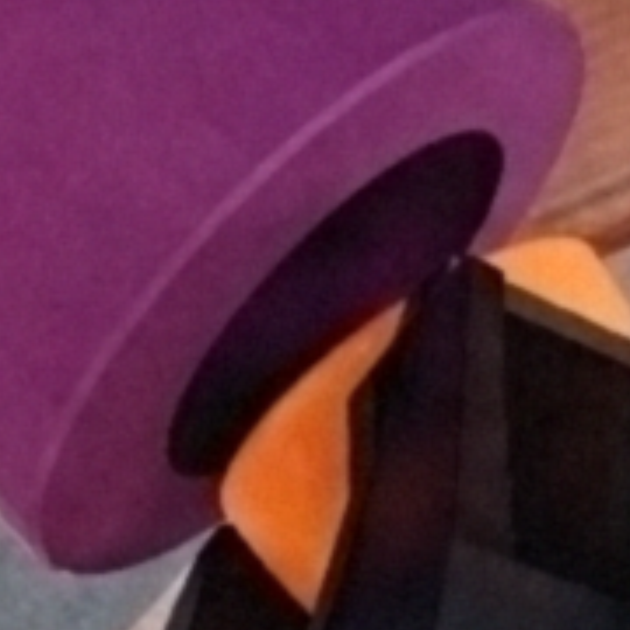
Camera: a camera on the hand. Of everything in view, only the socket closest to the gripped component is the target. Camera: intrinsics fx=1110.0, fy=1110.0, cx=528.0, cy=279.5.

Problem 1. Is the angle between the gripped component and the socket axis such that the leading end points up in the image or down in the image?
Up
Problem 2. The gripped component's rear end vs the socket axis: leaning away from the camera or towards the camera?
Towards
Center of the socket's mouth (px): (349, 308)
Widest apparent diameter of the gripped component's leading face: 439 px
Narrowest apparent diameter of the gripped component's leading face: 133 px
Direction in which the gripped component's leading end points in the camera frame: [-0.59, -0.75, 0.30]
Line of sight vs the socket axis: 73°
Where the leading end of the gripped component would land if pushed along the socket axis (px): (352, 317)
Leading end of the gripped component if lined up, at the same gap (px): (404, 360)
